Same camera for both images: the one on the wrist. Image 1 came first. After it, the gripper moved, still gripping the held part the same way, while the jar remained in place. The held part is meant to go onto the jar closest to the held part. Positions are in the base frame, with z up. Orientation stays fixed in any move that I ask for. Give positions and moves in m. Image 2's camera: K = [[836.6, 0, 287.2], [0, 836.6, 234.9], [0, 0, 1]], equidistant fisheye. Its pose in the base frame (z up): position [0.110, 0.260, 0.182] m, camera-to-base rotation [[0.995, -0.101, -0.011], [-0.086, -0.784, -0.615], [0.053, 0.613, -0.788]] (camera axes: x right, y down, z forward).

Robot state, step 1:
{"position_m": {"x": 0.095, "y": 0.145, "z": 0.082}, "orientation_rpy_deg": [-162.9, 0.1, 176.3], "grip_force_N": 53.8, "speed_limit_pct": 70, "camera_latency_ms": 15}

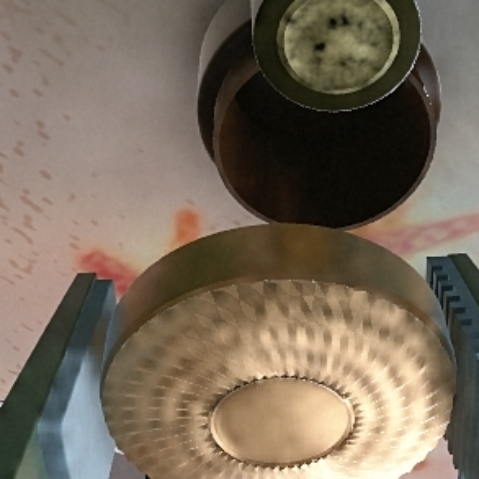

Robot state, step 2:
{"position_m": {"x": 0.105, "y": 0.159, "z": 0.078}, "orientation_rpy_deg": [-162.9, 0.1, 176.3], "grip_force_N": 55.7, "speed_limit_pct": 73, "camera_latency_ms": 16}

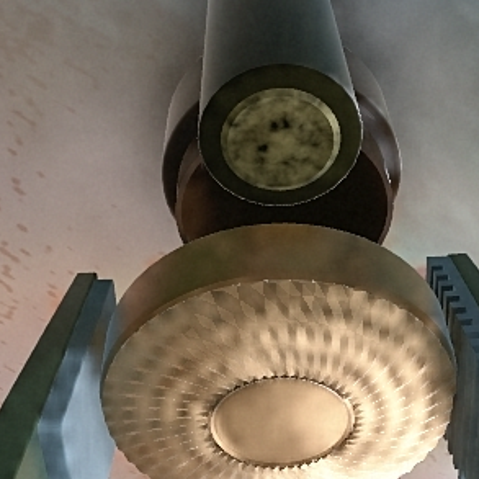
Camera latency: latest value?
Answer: 16 ms
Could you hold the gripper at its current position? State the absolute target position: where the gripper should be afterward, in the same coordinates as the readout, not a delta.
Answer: {"x": 0.105, "y": 0.159, "z": 0.078}
